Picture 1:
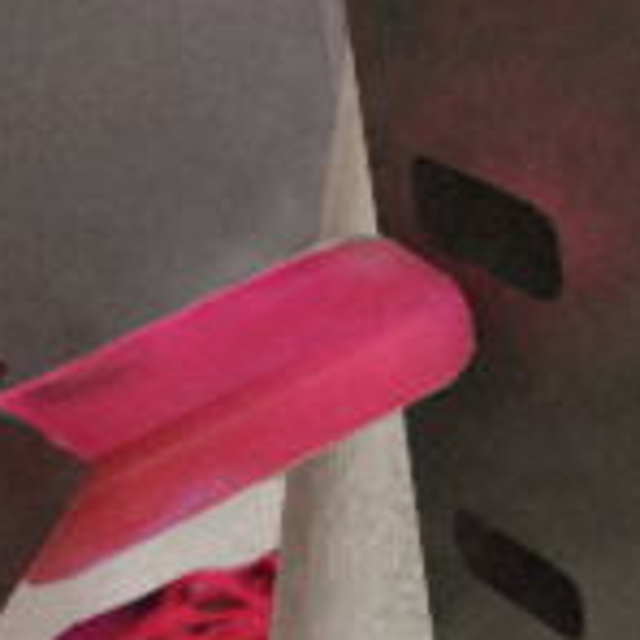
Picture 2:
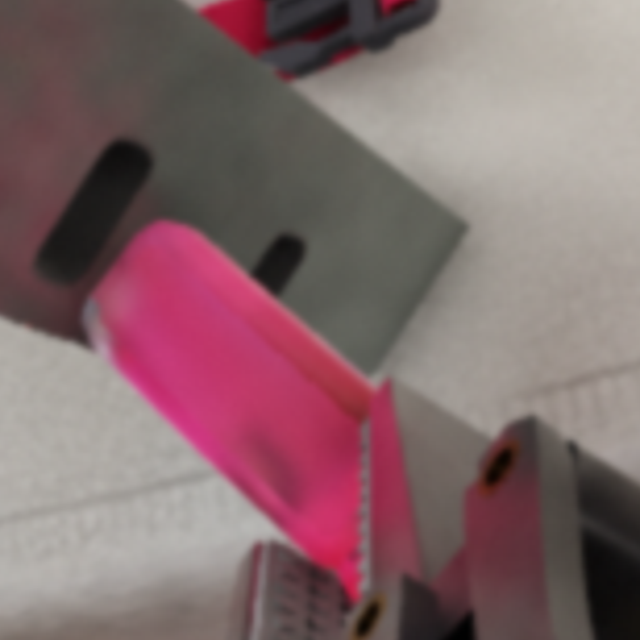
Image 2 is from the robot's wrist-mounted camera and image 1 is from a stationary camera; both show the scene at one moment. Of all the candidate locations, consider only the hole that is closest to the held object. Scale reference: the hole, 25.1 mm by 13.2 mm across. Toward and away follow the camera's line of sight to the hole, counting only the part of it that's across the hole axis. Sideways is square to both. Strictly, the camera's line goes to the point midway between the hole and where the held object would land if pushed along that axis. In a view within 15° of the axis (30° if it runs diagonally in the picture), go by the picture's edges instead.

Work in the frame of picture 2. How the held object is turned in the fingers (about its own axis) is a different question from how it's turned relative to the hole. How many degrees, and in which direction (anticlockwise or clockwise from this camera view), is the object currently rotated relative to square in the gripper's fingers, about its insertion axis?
13°, clockwise

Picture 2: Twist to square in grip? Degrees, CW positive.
-13°

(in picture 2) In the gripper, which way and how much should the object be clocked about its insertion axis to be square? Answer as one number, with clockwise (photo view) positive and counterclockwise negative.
-13°

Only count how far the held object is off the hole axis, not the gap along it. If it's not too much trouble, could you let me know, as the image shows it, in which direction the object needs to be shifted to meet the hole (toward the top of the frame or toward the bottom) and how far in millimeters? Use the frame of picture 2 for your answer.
Toward the top of the frame, 4.1 mm

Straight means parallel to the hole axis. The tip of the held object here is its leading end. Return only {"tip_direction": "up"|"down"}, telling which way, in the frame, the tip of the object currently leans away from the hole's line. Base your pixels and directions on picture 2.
{"tip_direction": "up"}

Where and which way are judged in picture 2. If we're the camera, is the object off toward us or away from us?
away from us

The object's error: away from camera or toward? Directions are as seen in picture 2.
Away from the camera.
